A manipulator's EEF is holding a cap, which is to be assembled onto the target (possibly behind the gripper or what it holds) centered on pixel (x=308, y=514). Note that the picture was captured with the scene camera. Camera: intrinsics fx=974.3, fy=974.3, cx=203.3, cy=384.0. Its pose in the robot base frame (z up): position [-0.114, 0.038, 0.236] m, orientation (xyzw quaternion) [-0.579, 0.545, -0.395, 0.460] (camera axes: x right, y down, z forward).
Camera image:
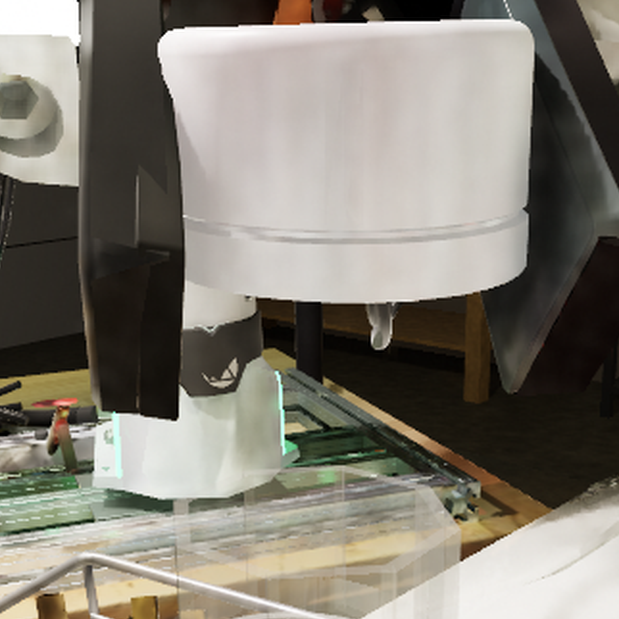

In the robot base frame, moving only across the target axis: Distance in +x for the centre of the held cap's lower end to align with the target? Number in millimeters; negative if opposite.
-3.8
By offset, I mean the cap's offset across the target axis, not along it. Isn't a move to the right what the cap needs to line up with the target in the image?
No
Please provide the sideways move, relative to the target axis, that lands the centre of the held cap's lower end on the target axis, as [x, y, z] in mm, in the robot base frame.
[-3.8, 2.9, 0.0]
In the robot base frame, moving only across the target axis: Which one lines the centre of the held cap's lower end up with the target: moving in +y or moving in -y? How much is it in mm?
2.9 mm +y
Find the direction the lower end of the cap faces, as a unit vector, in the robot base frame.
[0.07, 0.03, -1.00]
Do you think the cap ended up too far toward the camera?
No
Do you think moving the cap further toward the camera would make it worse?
No
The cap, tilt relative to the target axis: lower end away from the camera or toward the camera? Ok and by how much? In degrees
4.2° away
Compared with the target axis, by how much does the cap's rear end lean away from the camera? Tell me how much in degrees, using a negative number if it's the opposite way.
-4.2
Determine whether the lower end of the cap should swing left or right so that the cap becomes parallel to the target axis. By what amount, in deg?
1.5° right
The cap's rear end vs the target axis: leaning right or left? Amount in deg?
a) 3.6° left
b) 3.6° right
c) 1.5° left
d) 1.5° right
d
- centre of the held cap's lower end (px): (336, 258)
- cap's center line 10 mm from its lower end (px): (339, 142)
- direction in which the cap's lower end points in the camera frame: [0.03, 0.94, 0.34]
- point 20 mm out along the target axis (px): (304, 297)
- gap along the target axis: 22.7 mm
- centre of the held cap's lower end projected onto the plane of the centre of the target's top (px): (338, 498)
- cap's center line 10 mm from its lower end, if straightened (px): (335, 142)
